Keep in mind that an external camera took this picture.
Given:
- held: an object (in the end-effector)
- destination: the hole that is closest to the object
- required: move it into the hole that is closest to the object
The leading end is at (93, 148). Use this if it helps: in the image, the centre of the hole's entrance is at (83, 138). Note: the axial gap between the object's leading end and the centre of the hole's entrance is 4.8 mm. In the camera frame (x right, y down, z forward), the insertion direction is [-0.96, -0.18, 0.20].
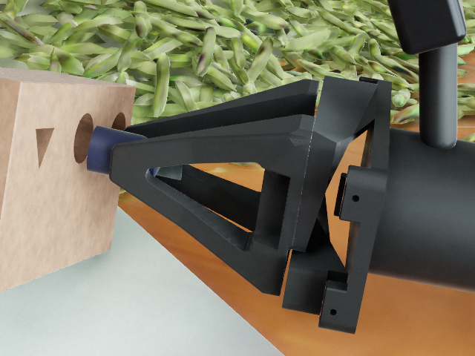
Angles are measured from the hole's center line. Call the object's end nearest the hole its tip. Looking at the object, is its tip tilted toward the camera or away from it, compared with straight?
toward

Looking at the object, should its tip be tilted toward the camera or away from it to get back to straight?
away

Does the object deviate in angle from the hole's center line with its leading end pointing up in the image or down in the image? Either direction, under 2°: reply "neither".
neither

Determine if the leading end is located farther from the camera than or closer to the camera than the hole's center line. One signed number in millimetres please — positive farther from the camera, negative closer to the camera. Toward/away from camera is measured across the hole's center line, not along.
-0.4

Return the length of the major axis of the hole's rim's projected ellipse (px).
51

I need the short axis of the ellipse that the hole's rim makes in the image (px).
18

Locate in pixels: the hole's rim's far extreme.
(92, 140)

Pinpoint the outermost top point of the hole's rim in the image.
(88, 113)

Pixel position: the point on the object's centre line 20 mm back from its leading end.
(142, 158)

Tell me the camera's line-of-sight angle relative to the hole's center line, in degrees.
70

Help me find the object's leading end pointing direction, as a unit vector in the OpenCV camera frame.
[-0.98, -0.21, 0.06]

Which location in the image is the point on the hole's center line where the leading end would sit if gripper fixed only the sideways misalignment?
(94, 140)

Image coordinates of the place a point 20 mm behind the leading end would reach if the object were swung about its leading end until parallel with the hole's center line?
(141, 157)

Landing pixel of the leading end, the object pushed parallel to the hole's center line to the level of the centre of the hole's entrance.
(81, 146)

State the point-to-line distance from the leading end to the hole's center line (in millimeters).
3.1
